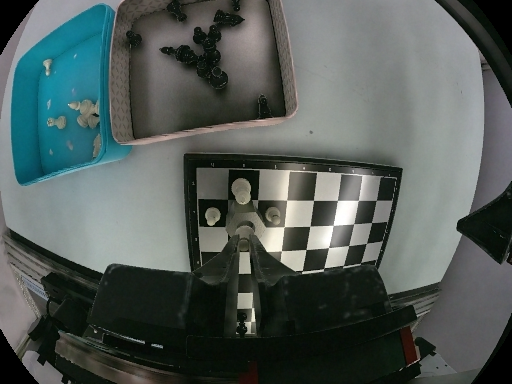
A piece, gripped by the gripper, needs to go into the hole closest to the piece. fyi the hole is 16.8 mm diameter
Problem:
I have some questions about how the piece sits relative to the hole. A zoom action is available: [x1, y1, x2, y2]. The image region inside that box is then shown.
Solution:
[210, 180, 310, 280]
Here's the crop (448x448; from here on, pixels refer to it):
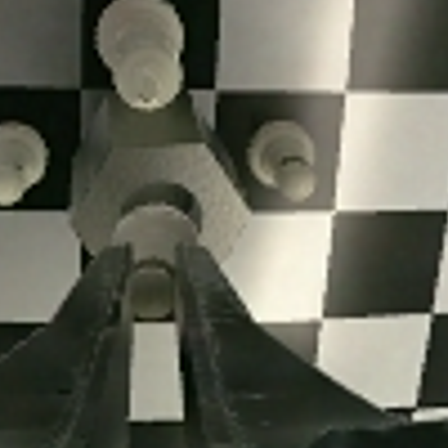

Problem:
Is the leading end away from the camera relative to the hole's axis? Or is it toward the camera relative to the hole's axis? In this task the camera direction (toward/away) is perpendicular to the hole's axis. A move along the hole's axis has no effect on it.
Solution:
toward

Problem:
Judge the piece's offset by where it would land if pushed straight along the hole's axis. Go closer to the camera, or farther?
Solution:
Farther.

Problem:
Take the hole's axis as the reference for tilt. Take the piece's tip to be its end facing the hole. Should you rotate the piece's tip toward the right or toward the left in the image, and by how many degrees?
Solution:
Toward the left, 6°

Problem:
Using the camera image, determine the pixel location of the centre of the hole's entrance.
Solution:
(161, 220)

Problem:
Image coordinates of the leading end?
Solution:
(157, 245)

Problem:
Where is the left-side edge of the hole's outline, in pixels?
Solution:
(119, 227)

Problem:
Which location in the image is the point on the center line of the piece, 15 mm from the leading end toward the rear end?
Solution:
(152, 279)

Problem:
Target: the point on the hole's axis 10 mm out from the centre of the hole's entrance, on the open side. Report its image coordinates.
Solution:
(165, 242)

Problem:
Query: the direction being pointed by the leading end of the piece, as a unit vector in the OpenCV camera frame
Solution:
[0.00, -0.17, 0.98]

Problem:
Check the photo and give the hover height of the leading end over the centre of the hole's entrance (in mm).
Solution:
18.1

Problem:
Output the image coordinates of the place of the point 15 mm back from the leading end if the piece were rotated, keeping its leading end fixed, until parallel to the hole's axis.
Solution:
(163, 285)

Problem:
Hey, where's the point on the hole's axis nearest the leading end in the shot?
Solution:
(168, 261)

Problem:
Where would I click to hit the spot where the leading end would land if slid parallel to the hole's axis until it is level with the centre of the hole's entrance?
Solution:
(151, 205)
